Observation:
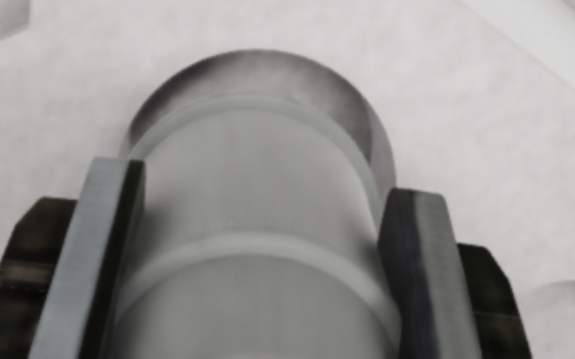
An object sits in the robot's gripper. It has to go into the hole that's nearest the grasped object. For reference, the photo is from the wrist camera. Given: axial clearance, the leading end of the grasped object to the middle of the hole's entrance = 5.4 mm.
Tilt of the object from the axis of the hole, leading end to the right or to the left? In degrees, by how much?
Right, 1°
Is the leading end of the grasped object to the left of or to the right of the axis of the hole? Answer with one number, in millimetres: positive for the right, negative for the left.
-2
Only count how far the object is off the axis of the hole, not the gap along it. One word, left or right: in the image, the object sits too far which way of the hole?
left
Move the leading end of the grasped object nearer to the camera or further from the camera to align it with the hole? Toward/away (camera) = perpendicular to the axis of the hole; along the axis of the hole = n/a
Nearer
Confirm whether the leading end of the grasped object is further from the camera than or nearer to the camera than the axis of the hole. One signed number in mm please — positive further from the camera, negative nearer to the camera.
3
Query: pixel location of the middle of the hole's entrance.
[256, 187]
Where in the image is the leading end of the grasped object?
[246, 216]
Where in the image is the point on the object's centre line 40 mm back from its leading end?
[251, 336]
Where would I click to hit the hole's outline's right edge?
[395, 172]
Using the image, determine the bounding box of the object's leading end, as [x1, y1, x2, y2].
[113, 87, 377, 339]
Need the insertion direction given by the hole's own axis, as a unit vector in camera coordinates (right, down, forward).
[-0.05, -0.16, 0.99]
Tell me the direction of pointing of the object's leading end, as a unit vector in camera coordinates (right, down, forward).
[-0.03, -0.16, 0.99]
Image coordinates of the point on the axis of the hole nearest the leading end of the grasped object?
[257, 198]
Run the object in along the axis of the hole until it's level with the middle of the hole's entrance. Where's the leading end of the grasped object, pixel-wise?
[245, 205]
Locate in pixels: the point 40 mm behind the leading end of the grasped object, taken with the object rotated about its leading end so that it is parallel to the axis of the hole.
[255, 337]
